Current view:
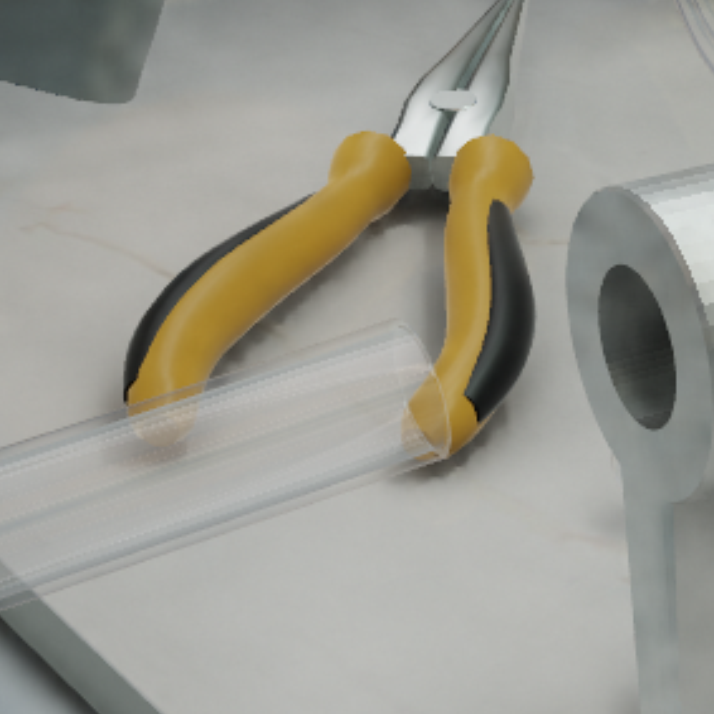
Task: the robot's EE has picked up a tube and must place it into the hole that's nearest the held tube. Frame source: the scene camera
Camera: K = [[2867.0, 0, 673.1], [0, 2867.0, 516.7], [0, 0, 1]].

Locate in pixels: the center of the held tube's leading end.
[420, 388]
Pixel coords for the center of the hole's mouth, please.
[636, 347]
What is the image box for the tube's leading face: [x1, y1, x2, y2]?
[390, 317, 451, 458]
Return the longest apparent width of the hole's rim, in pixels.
169 px
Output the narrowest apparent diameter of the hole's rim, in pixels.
68 px
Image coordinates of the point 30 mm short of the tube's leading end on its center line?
[111, 492]
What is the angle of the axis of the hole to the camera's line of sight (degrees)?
66°
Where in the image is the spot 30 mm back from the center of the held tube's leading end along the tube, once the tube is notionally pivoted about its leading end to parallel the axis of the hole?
[107, 464]
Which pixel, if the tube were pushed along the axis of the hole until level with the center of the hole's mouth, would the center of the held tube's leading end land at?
[612, 341]
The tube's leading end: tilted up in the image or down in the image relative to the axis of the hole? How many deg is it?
up, 5°
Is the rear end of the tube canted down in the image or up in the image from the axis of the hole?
down
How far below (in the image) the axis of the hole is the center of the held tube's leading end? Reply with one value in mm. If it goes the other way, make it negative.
-1.1
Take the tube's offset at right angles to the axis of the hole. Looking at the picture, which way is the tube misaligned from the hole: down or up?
Up
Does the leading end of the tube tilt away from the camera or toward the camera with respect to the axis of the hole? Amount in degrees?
toward, 4°
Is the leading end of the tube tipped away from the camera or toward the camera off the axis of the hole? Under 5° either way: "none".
none
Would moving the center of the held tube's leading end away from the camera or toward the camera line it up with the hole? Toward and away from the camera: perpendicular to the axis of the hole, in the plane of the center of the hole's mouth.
toward
